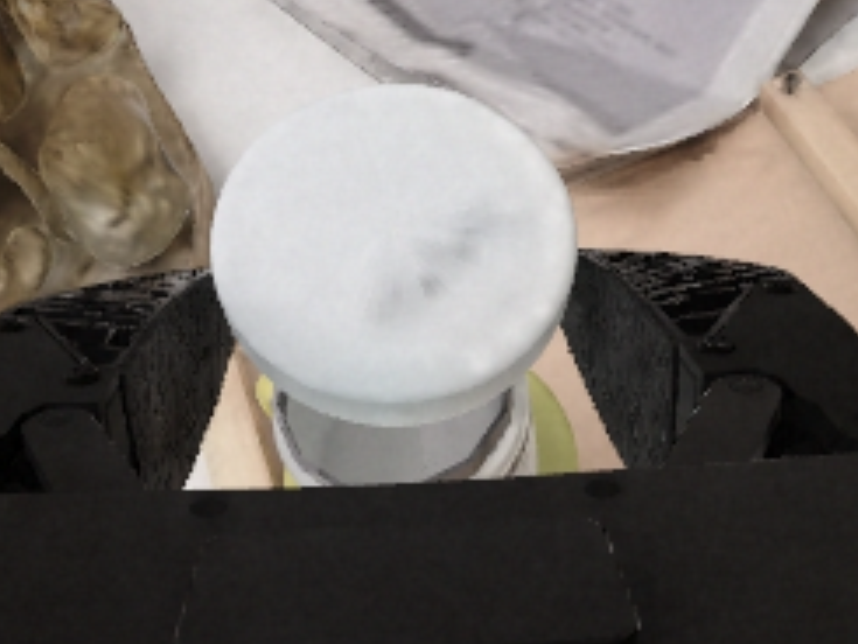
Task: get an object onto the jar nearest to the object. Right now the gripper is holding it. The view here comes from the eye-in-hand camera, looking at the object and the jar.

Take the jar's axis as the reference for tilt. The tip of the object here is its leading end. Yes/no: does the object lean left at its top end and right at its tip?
no
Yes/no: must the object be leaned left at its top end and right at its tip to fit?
yes
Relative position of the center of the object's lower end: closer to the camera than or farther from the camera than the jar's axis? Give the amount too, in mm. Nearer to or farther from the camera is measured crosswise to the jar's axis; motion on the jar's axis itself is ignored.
closer, 5.2 mm
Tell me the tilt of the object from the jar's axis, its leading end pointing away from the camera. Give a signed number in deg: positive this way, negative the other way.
7
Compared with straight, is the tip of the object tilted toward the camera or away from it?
The tip is tilted 7° away from the camera.
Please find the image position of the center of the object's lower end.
(394, 258)
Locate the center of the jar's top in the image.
(389, 379)
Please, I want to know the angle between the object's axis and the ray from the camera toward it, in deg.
28°
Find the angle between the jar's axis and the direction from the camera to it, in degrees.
28°
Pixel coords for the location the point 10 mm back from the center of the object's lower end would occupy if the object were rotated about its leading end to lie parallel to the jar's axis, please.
(383, 224)
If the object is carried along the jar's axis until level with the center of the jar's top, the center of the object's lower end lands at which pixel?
(435, 385)
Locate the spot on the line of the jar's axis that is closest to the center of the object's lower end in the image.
(337, 252)
